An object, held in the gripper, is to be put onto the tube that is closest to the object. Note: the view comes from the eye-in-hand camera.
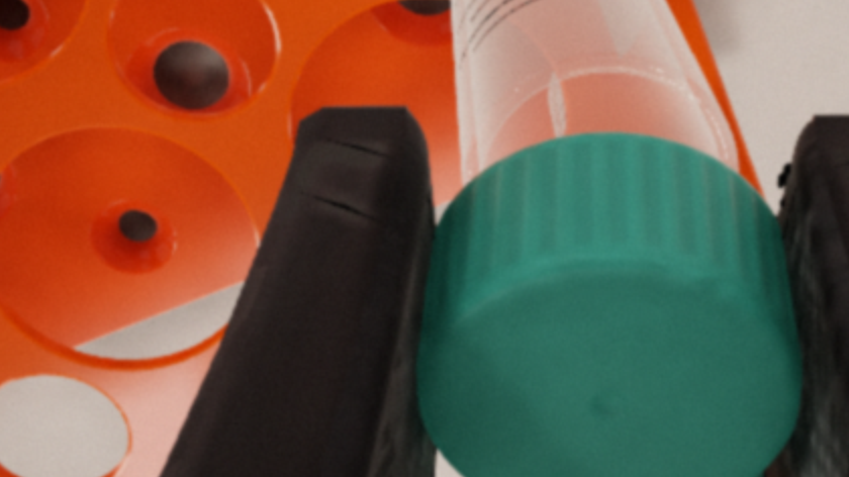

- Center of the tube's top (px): (601, 184)
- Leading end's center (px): (607, 274)
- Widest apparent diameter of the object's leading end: 360 px
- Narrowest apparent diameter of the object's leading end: 270 px
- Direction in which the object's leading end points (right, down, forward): [0.01, -0.59, 0.81]
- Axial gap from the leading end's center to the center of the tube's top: 0.002 m
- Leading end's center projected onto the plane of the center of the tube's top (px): (602, 254)
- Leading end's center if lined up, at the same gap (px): (606, 202)
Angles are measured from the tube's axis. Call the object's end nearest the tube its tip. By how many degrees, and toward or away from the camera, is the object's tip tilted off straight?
10 degrees, toward the camera.
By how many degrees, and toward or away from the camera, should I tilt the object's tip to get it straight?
10 degrees, away from the camera.
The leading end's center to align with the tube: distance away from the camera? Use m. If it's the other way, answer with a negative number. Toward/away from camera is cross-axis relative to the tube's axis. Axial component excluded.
-0.005
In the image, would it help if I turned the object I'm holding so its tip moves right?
No
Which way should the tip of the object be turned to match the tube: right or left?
Left
